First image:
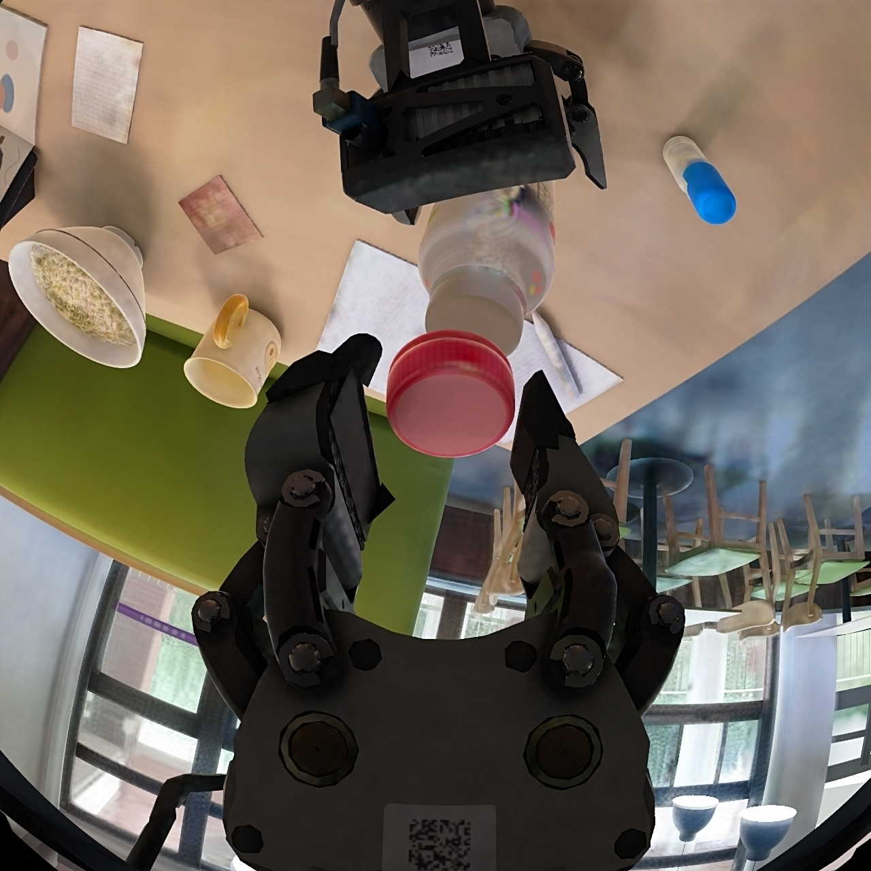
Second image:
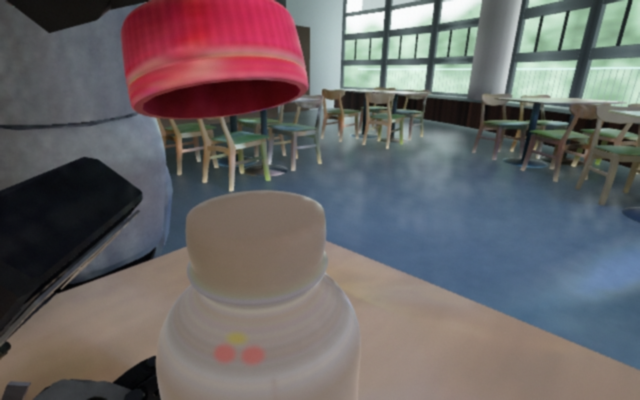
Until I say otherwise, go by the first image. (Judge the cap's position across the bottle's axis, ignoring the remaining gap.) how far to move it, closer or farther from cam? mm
farther, 5 mm
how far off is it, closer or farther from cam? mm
closer, 5 mm
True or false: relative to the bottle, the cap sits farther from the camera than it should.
False
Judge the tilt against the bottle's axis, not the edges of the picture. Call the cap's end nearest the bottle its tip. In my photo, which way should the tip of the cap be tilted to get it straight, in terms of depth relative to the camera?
Toward the camera
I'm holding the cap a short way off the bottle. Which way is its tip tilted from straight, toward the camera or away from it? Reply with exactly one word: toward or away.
away
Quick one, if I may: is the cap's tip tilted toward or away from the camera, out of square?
Away
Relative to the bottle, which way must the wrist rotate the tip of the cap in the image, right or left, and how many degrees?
Right, 8 degrees
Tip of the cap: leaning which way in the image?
Left
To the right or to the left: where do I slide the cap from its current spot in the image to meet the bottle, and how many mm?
To the right, 4 mm
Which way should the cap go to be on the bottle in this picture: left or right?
right
